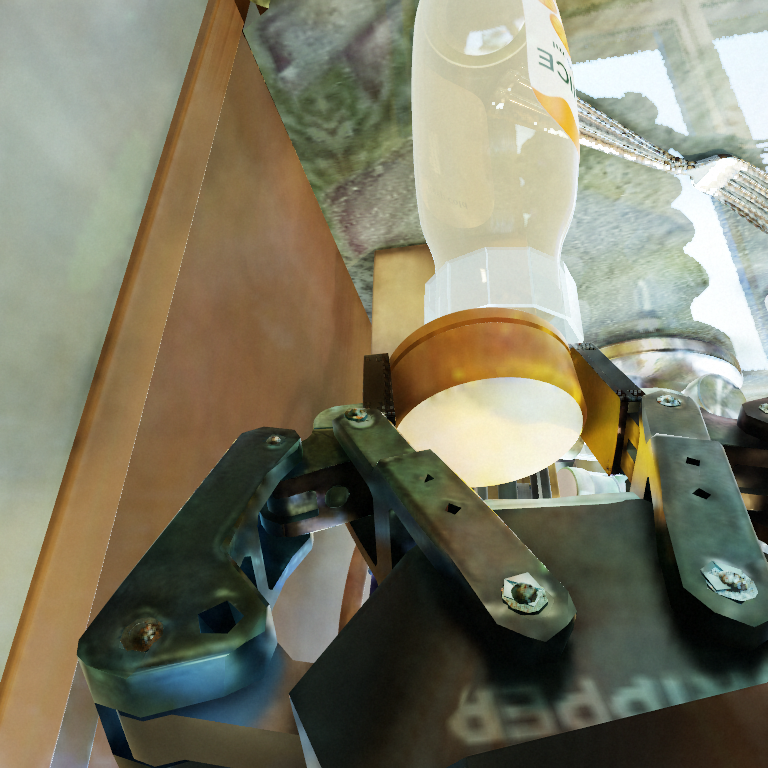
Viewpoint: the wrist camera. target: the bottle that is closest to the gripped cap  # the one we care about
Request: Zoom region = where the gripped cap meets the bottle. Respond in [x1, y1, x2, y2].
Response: [280, 180, 660, 560]
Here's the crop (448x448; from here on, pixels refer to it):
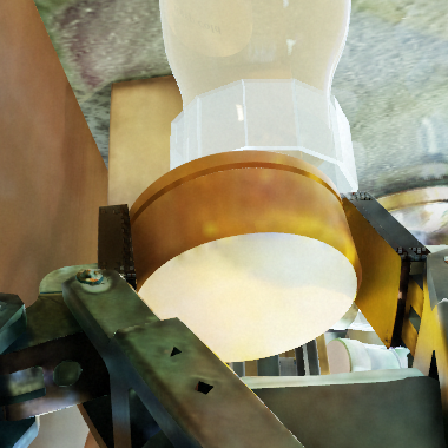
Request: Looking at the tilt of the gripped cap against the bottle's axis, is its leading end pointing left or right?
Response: Left
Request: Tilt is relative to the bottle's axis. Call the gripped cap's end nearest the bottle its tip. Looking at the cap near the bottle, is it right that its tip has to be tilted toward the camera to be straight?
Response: Yes
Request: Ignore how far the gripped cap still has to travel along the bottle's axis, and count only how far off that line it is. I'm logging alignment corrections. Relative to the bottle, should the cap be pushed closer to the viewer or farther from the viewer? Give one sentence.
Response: It should be pushed farther from the viewer.
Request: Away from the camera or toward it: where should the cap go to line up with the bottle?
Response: Away from it
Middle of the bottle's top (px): (260, 200)
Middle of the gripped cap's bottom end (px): (230, 228)
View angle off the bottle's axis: 59 degrees
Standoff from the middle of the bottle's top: 9.7 mm
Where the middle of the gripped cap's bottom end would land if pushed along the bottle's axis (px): (229, 195)
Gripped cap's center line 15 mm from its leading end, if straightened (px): (233, 283)
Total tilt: 15 degrees
